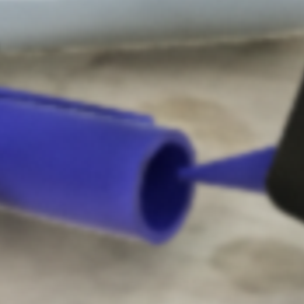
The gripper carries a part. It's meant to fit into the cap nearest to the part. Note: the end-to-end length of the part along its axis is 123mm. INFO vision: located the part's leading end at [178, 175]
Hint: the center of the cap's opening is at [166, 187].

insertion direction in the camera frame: [-0.92, -0.19, 0.33]
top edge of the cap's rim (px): [175, 141]
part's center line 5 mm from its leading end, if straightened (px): [223, 183]
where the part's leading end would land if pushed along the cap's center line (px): [159, 171]
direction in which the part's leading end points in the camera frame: [-0.94, 0.02, 0.33]
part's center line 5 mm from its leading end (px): [223, 173]
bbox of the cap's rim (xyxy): [139, 141, 191, 232]
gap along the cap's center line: 2 mm
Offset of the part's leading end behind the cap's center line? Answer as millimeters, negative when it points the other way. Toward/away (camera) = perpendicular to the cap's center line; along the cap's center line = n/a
-2
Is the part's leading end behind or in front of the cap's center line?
in front
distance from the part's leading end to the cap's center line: 2 mm
